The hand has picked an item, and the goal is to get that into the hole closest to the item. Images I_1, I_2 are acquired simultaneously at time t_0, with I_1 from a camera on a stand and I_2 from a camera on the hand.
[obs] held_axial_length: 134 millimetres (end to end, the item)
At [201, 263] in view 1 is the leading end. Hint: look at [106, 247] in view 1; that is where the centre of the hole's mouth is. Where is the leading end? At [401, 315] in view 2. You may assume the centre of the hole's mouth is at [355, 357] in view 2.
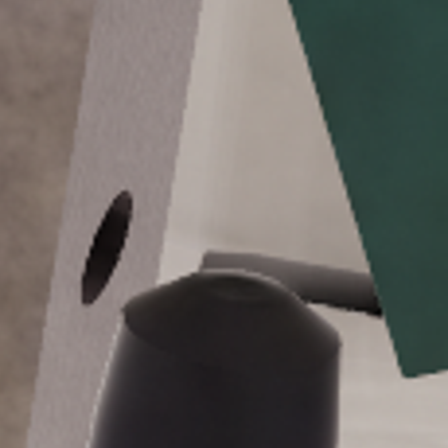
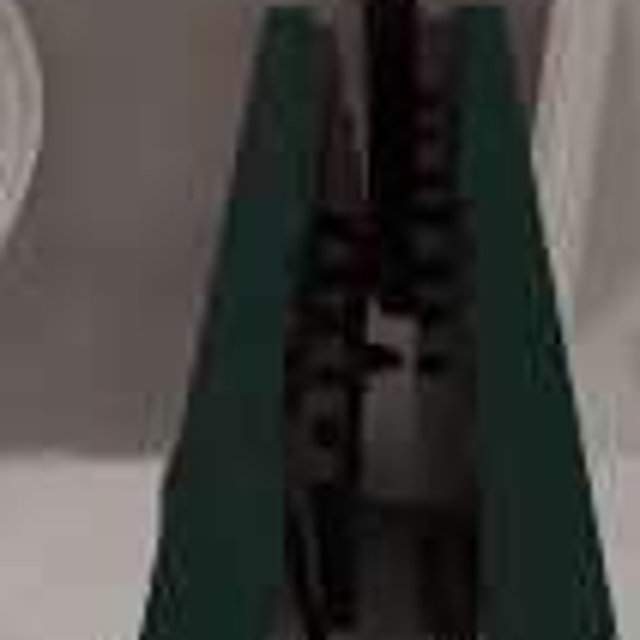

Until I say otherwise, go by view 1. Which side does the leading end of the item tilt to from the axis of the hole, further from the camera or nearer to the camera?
nearer

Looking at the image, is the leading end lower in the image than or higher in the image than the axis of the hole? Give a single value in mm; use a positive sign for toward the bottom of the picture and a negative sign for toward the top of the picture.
-0.4

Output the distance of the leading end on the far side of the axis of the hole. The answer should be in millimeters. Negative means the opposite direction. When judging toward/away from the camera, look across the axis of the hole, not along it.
-4.7

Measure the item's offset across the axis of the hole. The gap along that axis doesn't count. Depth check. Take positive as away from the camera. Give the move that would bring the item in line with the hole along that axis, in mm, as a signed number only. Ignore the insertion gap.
+4.7

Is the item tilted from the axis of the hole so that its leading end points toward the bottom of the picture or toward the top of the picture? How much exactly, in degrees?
3° down
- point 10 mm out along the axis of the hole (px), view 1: [268, 286]
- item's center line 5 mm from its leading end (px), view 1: [285, 279]
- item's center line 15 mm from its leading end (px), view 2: [396, 181]
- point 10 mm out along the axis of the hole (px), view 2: [363, 273]
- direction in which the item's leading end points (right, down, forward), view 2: [0.04, 0.92, 0.38]
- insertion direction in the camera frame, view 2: [-0.08, 0.92, 0.39]
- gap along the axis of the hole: 6.8 mm
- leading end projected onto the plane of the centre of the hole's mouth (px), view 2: [395, 372]
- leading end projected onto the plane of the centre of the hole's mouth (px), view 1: [92, 237]

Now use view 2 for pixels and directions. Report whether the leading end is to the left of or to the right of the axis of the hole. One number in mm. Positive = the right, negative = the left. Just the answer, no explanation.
4.3

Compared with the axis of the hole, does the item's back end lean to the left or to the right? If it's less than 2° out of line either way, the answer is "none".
left

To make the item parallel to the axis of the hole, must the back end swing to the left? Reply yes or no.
no
